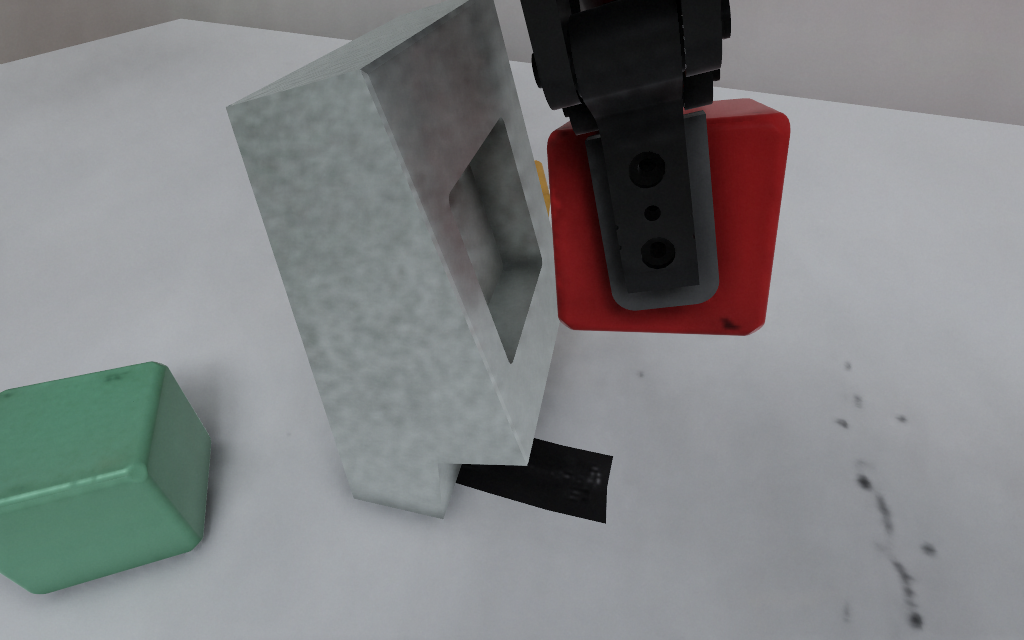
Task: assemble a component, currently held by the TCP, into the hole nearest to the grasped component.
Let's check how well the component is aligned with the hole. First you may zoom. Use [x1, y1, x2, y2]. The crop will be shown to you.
[380, 80, 840, 540]
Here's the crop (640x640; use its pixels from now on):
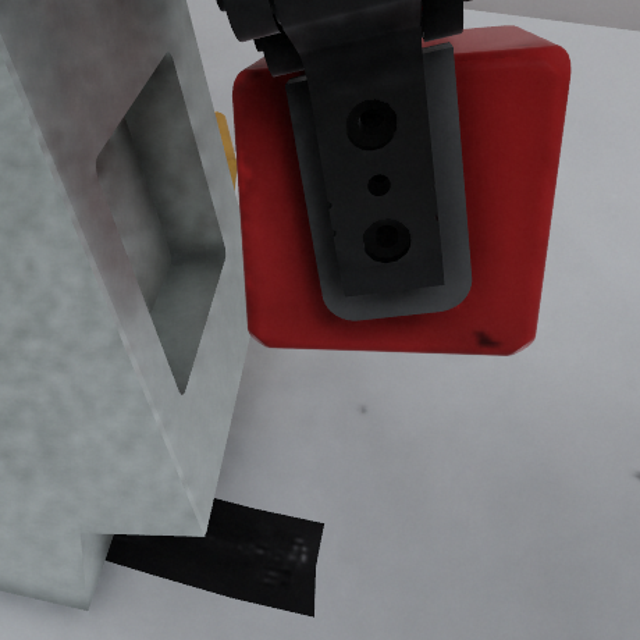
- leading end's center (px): (261, 186)
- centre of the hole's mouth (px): (175, 219)
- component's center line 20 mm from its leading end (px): (367, 183)
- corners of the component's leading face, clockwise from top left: (227, 74), (274, 45), (282, 258), (246, 350)
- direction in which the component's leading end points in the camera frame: [-0.96, -0.03, 0.28]
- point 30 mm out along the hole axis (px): (322, 199)
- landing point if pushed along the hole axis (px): (172, 199)

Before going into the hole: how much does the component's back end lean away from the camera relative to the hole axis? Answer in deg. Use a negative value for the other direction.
2

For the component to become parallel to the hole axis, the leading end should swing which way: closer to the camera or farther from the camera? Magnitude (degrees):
2° farther

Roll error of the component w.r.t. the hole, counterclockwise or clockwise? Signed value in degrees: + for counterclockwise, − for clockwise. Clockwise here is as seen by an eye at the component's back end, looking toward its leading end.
-14

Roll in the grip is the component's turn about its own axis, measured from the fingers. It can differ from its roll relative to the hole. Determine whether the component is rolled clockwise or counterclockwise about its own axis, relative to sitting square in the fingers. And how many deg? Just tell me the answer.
0°
